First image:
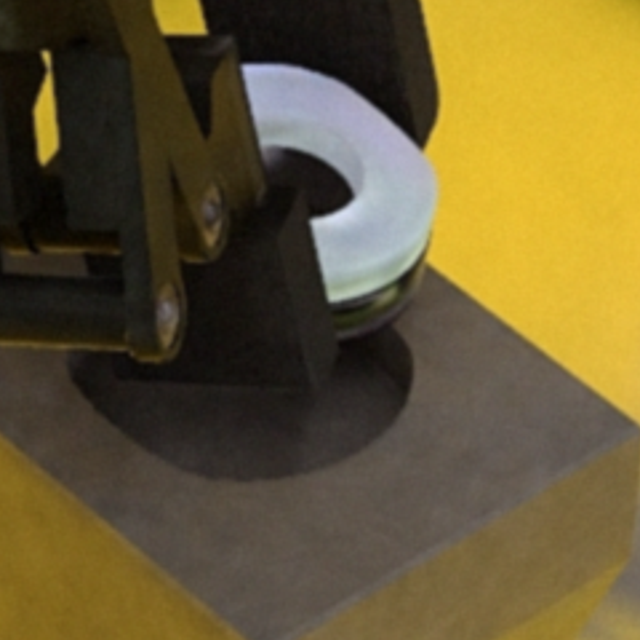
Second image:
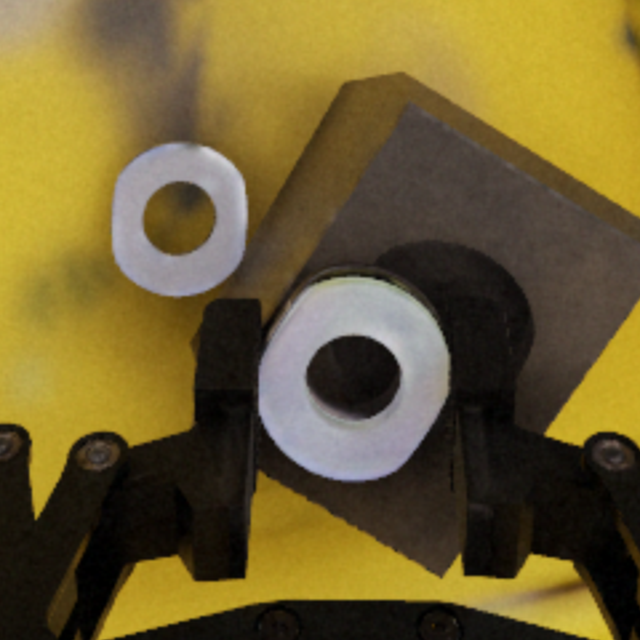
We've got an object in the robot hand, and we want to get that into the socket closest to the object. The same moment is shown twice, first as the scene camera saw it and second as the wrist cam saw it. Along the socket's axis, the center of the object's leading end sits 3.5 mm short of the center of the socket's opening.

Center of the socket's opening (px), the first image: (240, 361)
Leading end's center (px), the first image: (270, 247)
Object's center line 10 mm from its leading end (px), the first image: (287, 165)
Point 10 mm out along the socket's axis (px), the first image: (244, 275)
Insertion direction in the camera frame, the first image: [-0.09, 0.74, 0.67]
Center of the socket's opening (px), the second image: (430, 339)
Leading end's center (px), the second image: (352, 356)
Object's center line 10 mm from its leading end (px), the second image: (353, 384)
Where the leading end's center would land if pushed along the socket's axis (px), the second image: (352, 344)
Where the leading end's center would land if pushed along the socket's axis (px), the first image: (269, 277)
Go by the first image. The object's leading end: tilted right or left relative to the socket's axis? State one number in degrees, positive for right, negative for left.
-7
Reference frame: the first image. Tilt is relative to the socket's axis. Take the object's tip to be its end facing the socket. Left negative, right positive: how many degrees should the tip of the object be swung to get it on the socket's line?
7°
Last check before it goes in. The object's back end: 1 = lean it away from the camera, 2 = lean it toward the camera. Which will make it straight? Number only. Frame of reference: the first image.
1
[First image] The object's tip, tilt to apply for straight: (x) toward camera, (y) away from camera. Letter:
x
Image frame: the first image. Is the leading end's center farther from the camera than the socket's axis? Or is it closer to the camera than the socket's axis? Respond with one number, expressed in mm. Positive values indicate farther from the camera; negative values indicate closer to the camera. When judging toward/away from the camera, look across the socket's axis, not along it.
11.4
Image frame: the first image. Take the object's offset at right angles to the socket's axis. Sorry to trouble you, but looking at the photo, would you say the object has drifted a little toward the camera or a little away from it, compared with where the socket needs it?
away
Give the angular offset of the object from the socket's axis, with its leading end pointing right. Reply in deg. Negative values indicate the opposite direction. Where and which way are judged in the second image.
-1
